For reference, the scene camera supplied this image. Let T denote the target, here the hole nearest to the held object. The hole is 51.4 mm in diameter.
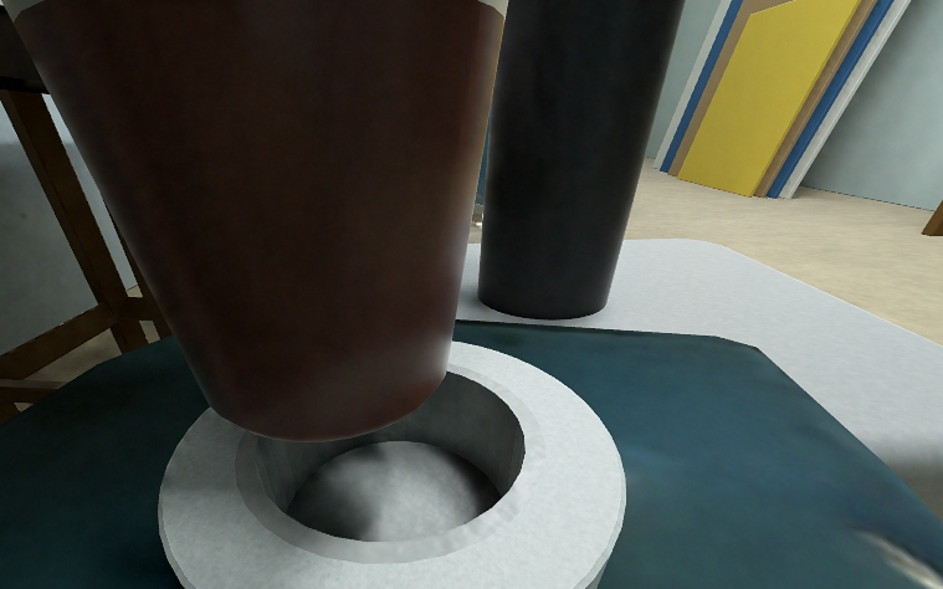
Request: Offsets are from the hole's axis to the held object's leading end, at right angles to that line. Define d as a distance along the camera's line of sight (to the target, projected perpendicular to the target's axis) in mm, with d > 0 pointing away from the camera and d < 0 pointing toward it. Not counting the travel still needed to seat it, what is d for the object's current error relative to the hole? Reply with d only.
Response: 8
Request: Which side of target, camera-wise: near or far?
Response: Far.
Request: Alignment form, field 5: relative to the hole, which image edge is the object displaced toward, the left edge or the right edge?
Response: Left edge
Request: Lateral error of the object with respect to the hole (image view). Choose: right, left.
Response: Left
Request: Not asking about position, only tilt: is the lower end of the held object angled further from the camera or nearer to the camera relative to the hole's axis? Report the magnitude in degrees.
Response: 0°
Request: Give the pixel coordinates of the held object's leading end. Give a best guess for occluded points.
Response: (330, 373)
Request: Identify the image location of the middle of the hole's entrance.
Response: (389, 430)
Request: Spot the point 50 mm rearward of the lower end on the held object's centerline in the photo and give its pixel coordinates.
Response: (282, 41)
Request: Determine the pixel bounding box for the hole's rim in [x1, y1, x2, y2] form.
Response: [256, 364, 524, 542]
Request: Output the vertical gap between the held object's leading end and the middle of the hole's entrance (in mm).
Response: 10 mm
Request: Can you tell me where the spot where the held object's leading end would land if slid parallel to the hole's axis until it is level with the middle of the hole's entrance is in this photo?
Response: (336, 412)
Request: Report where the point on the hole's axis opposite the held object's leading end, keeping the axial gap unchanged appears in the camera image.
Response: (386, 389)
